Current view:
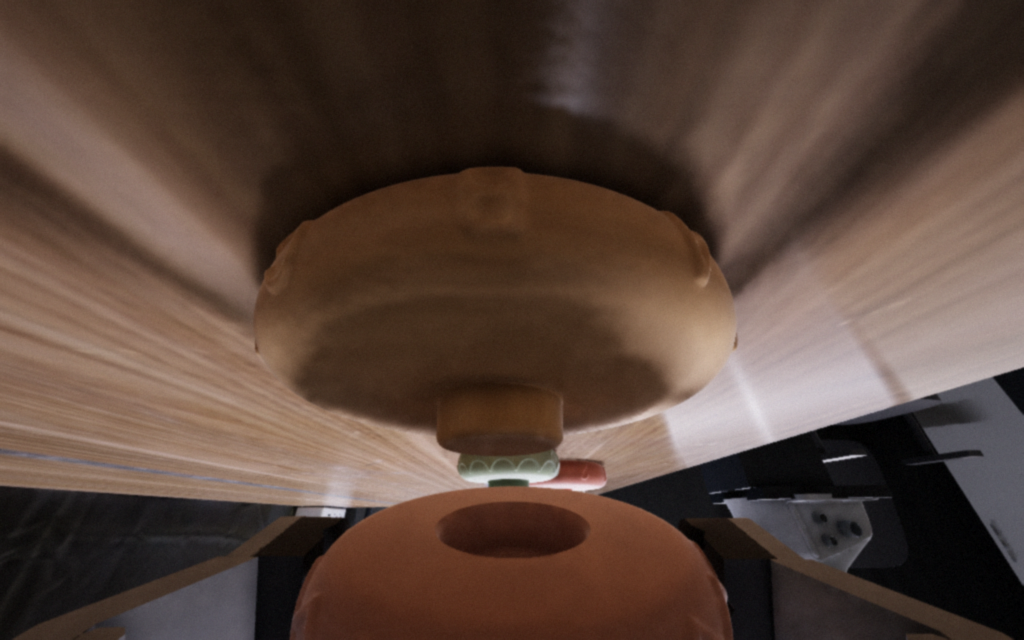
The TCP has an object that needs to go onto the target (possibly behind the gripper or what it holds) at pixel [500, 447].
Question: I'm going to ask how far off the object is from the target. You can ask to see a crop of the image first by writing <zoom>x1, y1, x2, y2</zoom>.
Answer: <zoom>300, 100, 840, 640</zoom>
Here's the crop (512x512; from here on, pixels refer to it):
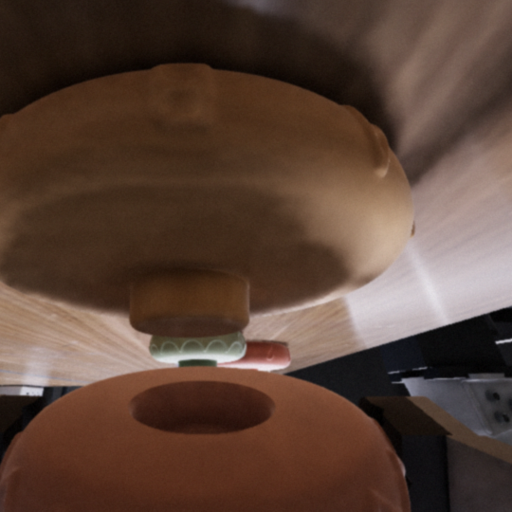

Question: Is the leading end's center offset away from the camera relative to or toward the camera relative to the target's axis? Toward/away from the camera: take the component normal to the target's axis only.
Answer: Away

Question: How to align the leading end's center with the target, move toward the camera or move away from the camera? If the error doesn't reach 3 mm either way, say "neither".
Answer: Toward

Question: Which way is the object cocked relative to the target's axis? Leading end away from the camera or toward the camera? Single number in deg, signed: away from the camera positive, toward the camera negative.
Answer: -17.2

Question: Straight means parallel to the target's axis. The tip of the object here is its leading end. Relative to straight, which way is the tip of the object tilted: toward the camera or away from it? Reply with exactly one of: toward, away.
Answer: toward

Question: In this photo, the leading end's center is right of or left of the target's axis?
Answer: Right
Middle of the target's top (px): (189, 329)
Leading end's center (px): (201, 401)
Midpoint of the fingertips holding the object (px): (202, 422)
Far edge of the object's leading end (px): (199, 364)
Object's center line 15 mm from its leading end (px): (201, 480)
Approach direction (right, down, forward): [-0.01, -0.86, 0.52]
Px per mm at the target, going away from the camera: 0.9
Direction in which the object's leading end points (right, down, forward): [0.00, -0.97, 0.24]
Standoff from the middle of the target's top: 13 mm
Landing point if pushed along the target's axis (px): (200, 337)
